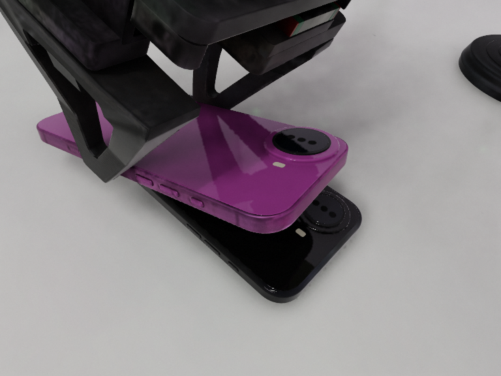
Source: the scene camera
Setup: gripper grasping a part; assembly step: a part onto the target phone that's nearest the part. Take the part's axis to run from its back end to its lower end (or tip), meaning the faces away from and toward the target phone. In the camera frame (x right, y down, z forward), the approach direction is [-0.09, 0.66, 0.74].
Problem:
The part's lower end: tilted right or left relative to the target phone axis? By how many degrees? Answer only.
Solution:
Right, 5 deg
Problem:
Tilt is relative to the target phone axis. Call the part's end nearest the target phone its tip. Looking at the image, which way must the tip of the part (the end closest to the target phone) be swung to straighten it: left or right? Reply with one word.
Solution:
left
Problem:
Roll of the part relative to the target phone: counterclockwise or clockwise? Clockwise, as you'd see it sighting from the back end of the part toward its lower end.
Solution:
Counterclockwise
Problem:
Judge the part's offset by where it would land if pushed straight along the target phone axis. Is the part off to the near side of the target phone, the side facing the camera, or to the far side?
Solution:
near
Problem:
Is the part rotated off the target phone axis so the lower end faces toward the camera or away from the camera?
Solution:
Toward
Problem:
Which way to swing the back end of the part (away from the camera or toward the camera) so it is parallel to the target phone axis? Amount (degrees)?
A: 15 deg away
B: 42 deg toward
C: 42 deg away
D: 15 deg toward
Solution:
D
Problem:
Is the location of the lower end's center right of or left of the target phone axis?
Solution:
Left
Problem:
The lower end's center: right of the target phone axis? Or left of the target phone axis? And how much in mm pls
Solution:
Left, 20 mm
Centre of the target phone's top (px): [223, 170]
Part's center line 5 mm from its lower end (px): [182, 137]
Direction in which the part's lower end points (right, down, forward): [0.01, 0.83, 0.56]
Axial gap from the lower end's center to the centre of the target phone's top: 22 mm
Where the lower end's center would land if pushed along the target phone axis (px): [185, 177]
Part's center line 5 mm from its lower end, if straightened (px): [183, 138]
